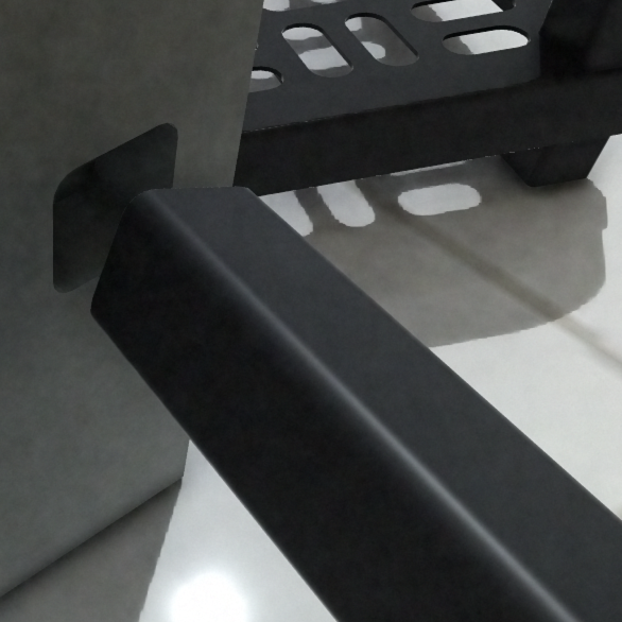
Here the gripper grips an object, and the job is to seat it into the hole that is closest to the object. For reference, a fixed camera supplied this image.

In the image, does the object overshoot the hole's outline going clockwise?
Yes.
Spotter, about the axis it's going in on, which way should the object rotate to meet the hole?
Counterclockwise
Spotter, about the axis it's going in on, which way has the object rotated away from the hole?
Clockwise
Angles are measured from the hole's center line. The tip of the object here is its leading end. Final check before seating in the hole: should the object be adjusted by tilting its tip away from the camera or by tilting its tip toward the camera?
It should be adjusted by tilting its tip 10° toward the camera.
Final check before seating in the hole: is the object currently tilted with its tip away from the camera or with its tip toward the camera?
It is tilted with its tip 10° away from the camera.
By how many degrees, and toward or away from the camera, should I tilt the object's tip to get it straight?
10 degrees, toward the camera.
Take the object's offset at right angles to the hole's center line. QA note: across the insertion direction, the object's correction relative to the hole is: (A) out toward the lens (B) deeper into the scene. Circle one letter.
B
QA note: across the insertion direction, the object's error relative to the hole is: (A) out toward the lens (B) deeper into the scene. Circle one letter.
A
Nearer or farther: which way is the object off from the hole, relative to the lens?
Nearer
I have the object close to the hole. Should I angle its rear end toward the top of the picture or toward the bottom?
Top
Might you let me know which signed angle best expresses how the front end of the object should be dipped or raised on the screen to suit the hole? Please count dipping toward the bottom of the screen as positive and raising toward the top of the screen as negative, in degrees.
+7°
